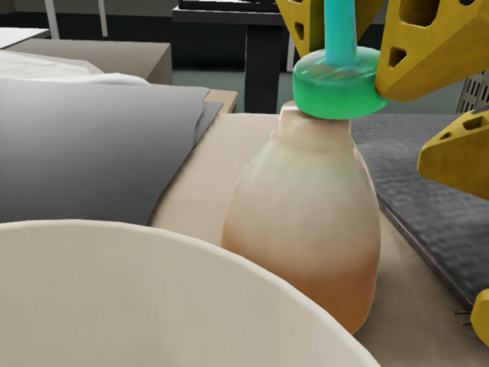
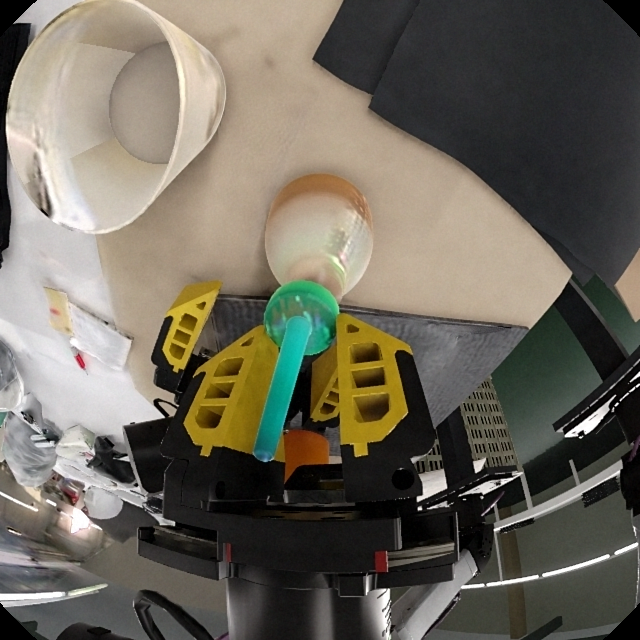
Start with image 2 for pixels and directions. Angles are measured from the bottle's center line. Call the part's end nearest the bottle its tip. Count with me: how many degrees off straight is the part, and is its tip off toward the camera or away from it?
12 degrees, away from the camera.

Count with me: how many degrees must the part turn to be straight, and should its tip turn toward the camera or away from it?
12 degrees, toward the camera.

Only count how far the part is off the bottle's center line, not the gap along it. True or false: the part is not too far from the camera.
False

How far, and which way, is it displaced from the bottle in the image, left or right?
4.6 mm left

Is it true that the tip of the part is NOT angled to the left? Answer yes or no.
yes

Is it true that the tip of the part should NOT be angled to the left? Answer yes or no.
no
